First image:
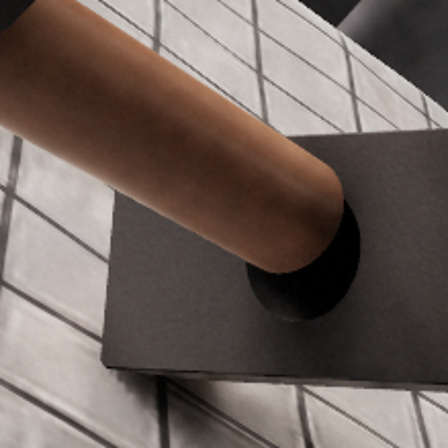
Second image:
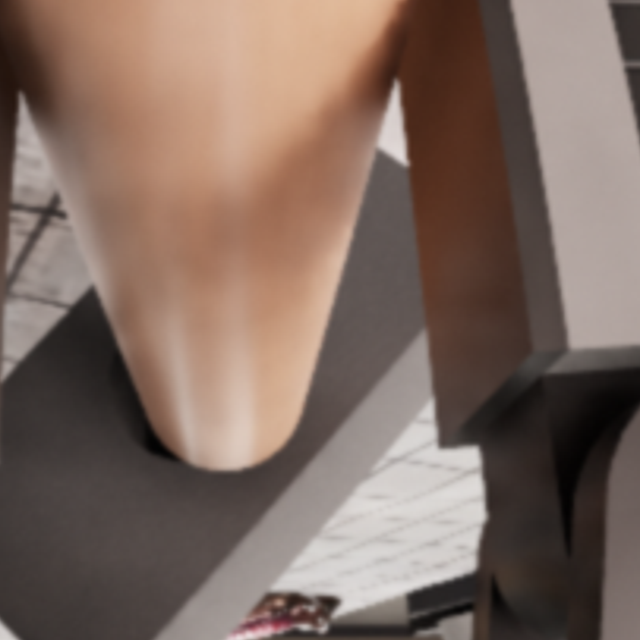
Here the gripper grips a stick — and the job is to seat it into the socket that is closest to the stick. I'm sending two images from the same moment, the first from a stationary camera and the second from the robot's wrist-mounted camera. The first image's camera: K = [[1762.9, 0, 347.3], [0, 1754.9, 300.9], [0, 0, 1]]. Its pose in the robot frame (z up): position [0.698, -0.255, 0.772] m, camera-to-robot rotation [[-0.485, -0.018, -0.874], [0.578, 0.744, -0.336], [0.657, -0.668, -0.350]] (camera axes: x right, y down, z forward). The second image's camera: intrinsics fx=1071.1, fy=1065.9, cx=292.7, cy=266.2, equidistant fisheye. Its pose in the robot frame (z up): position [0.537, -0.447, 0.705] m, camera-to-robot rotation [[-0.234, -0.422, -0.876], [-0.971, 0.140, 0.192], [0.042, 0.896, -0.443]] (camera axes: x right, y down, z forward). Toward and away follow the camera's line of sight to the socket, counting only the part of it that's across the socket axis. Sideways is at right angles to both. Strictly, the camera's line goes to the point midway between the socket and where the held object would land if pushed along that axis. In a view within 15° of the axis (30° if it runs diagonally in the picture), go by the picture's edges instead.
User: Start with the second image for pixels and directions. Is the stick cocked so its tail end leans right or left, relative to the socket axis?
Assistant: right
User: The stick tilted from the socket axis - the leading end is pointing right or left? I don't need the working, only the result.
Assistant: left
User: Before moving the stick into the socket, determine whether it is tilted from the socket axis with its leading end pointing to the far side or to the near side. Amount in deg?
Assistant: far side, 10.6°
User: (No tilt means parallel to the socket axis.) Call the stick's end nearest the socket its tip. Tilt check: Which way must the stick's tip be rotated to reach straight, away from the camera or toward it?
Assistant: The tip must be rotated 10.6° toward the camera.
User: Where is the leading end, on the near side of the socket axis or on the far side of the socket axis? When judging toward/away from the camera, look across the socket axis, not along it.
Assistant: near side
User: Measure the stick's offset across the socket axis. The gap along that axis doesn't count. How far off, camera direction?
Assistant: 6.4 mm too close to the camera.
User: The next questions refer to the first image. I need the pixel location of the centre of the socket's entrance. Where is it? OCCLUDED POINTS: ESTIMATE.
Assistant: x=302, y=251
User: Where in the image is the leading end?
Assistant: x=293, y=216
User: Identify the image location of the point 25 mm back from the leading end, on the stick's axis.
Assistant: x=223, y=173
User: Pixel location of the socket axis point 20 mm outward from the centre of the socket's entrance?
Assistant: x=245, y=238
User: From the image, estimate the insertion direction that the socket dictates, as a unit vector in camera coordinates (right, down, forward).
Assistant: [0.55, 0.11, 0.83]
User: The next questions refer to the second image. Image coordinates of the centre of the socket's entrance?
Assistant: x=193, y=377
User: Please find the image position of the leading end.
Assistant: x=223, y=393
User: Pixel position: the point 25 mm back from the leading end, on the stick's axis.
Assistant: x=222, y=355
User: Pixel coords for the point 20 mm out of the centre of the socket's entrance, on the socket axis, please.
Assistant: x=167, y=332
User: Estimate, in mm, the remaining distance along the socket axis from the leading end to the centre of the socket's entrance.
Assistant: 3.0 mm
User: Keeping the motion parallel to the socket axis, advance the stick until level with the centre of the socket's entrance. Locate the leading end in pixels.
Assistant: x=227, y=399
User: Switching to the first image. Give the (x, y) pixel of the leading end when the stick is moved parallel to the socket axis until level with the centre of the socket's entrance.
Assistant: x=302, y=218
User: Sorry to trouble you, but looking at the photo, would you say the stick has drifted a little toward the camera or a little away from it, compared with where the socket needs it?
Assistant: away
